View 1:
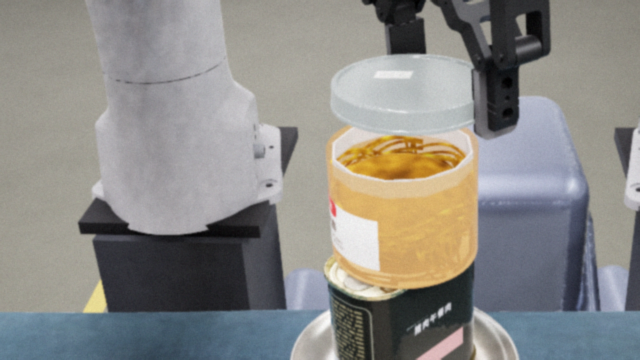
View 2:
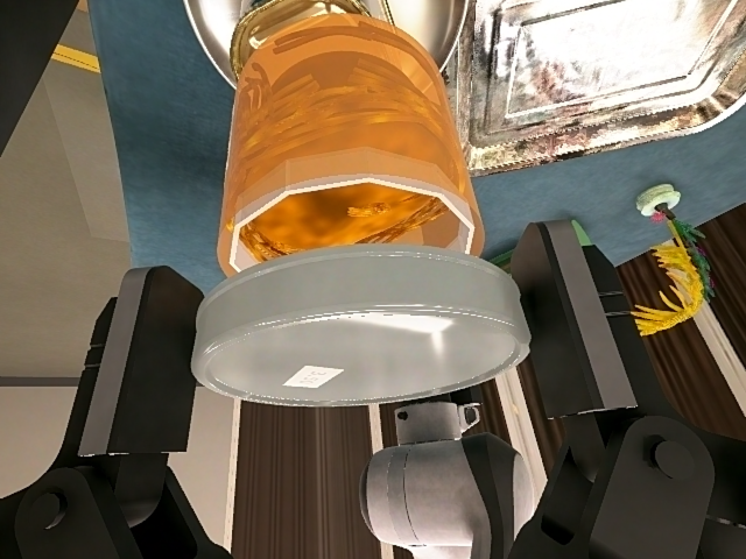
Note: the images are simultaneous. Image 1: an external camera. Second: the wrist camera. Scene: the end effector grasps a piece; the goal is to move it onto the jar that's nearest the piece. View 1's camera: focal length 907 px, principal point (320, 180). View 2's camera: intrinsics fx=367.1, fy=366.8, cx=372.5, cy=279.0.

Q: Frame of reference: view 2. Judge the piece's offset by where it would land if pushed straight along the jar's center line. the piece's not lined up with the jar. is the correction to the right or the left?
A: to the left
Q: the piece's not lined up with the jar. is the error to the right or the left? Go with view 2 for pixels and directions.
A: to the right
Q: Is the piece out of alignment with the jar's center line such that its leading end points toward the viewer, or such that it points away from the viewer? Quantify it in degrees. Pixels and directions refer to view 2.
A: away, 2°
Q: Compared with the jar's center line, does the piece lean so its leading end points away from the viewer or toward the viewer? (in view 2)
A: away
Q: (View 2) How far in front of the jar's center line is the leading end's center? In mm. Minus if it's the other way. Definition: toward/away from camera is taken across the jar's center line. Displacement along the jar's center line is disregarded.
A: 5.7
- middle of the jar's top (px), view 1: (401, 147)
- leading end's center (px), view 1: (410, 102)
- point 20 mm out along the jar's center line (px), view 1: (400, 113)
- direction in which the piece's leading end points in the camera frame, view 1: [0.04, 0.89, 0.46]
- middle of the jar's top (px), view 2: (354, 262)
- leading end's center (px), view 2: (362, 329)
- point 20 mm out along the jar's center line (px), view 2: (359, 319)
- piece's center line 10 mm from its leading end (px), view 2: (365, 364)
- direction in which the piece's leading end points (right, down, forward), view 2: [-0.08, -0.87, 0.49]
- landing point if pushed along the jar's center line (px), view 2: (356, 253)
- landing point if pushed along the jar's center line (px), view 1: (411, 145)
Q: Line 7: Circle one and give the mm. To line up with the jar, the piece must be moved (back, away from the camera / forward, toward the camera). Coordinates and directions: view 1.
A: Forward, toward the camera, 1.7 mm
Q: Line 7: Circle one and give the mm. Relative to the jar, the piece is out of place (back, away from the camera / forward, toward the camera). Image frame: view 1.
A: Back, away from the camera, 1.7 mm
